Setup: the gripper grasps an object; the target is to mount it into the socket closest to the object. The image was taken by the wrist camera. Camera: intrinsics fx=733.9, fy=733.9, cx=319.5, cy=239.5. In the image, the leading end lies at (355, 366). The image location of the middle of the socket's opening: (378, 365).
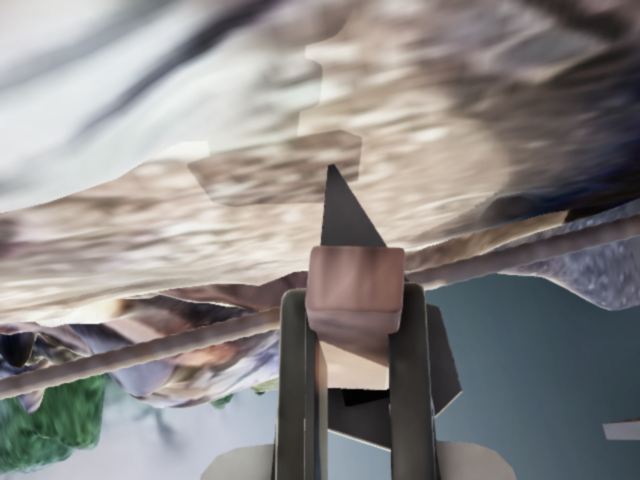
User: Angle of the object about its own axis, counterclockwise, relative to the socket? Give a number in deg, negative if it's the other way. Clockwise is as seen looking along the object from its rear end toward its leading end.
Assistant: -15.4

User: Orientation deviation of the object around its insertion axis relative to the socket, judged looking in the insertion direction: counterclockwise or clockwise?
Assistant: clockwise

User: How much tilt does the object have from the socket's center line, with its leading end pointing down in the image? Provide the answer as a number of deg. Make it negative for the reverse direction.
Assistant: 8.0

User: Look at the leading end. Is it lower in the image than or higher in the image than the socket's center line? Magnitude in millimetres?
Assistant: 0.6 mm lower

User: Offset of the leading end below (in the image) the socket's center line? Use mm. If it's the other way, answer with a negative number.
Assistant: 0.6

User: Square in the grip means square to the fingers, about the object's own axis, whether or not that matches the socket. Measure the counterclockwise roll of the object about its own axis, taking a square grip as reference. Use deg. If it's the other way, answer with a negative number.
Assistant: -3.9

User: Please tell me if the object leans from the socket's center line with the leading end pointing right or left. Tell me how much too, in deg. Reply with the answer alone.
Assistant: 0.3 deg left

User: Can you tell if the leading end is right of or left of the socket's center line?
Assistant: Left

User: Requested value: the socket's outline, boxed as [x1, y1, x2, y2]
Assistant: [328, 323, 429, 407]

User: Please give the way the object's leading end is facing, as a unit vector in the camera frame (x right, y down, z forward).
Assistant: [0.06, 0.41, 0.91]

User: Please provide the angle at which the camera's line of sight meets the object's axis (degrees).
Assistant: 14.2

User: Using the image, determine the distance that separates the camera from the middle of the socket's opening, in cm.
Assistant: 16.2 cm

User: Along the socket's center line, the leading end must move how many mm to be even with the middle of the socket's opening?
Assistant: Can't tell exactly when looking along the axis: probably 0 to 10 mm. A side view would settle it.

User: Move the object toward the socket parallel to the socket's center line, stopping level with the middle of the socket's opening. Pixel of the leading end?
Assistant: (356, 368)
